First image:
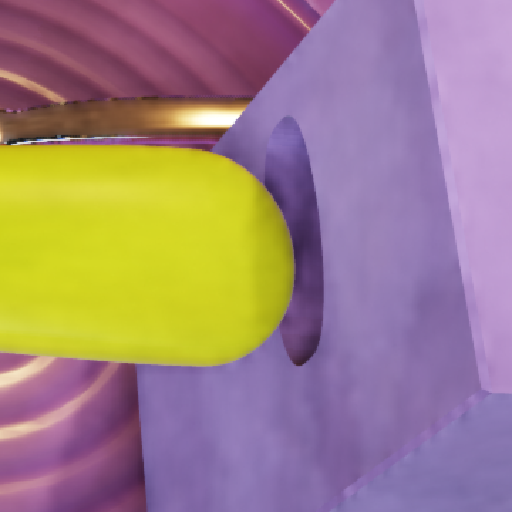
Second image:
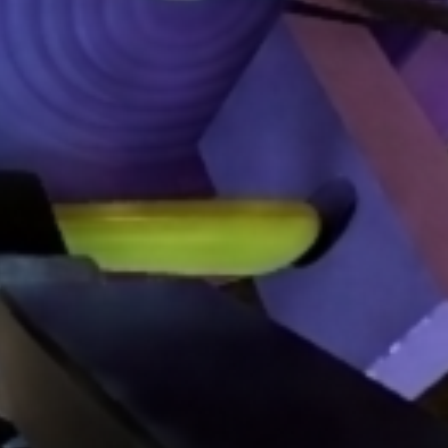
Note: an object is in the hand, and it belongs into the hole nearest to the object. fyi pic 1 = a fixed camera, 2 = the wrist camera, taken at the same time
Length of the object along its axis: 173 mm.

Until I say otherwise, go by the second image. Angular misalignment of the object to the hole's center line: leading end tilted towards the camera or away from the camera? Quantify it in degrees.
1° towards
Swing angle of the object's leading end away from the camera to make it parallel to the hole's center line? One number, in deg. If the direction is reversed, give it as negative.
1
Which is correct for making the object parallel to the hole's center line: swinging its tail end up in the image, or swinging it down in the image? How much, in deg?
1° down
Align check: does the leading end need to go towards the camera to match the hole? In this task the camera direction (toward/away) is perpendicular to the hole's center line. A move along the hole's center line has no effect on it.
yes
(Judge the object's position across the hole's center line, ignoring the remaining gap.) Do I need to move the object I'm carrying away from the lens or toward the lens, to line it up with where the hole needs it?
I need to move it toward the lens.
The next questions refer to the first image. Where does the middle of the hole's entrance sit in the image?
(292, 237)
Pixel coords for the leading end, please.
(291, 258)
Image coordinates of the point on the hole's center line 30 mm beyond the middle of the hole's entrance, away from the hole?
(17, 219)
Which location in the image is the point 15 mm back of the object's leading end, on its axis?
(154, 252)
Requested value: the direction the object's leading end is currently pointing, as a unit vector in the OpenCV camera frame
[0.91, 0.10, 0.41]
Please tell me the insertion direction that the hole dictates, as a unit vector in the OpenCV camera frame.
[0.90, 0.11, 0.43]
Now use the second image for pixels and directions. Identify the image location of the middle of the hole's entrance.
(319, 222)
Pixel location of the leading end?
(310, 238)
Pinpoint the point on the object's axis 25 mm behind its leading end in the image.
(213, 236)
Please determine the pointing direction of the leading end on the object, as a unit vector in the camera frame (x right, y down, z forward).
[0.86, 0.08, 0.50]
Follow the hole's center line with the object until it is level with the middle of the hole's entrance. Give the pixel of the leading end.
(315, 238)
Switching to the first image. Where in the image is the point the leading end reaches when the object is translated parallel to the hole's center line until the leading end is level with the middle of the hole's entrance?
(303, 259)
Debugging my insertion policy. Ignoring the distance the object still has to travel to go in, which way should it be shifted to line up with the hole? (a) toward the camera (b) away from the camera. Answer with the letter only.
b
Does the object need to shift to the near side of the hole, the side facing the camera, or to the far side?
far
